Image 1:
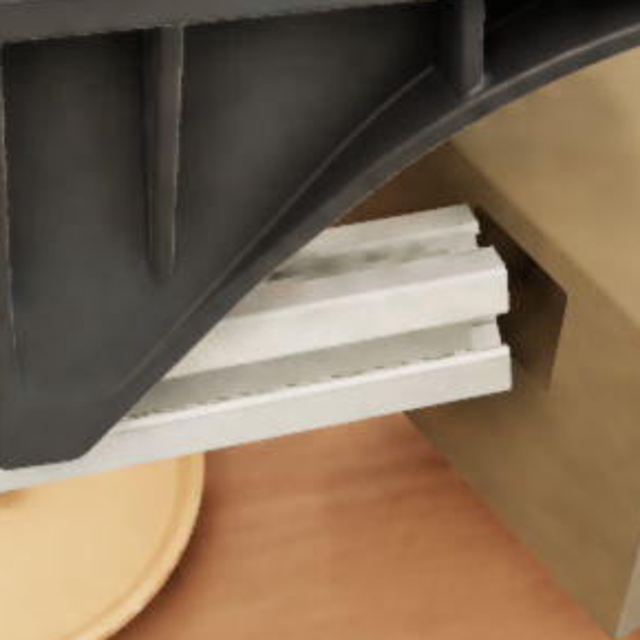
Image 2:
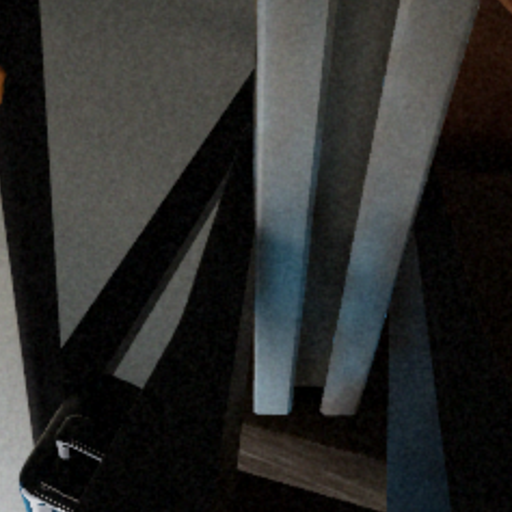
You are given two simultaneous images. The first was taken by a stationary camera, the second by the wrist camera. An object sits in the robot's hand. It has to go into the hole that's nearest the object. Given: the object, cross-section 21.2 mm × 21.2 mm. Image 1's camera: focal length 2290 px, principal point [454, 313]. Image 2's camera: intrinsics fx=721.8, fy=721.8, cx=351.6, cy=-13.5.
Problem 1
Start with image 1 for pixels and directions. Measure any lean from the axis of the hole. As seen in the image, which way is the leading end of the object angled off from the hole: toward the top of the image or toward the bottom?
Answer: bottom
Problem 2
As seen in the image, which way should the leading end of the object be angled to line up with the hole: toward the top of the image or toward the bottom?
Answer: top
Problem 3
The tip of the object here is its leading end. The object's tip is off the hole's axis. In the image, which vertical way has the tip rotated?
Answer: Down
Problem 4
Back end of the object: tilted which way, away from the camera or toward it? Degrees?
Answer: Away from the camera, 15°
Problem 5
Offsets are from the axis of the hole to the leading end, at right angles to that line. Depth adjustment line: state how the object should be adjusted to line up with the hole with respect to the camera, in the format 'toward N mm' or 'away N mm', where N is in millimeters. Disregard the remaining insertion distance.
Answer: away 4 mm
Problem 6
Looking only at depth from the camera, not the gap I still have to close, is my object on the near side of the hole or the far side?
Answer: It's on the near side.
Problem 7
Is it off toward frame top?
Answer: Yes
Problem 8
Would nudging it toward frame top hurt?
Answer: Yes
